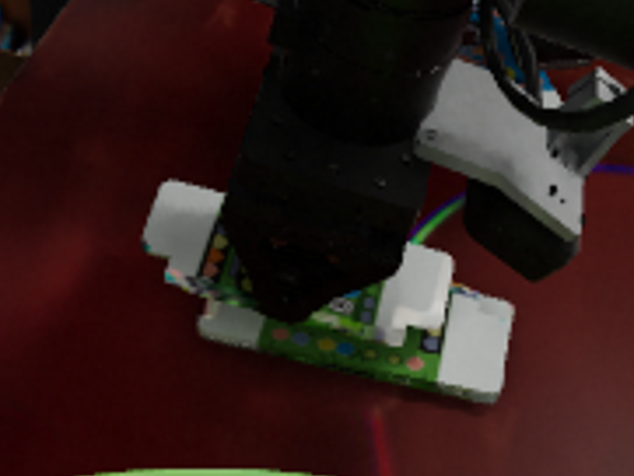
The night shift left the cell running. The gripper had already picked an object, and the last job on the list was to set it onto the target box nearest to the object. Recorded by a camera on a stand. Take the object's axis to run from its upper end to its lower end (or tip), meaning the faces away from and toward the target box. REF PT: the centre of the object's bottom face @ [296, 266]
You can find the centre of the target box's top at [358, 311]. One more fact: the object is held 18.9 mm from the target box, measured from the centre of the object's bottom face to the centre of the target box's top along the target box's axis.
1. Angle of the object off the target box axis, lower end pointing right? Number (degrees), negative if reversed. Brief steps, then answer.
Lower end at [296, 266]
10 mm back along its center line: [300, 250]
If it were straight, that would be at [298, 250]
The difference has a component of 1.8 px right
At about 2.37 px/mm, that's 1.8 / 2.37 = 0.8 mm
Its upper end leans asin(0.8 / 10) = 5° that way, so its lower end points left
So: -5
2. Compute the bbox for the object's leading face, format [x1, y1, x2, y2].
[144, 185, 452, 343]
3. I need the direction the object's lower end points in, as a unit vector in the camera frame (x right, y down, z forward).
[-0.17, 0.62, 0.76]
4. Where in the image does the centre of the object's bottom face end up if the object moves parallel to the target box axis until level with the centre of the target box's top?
[291, 296]
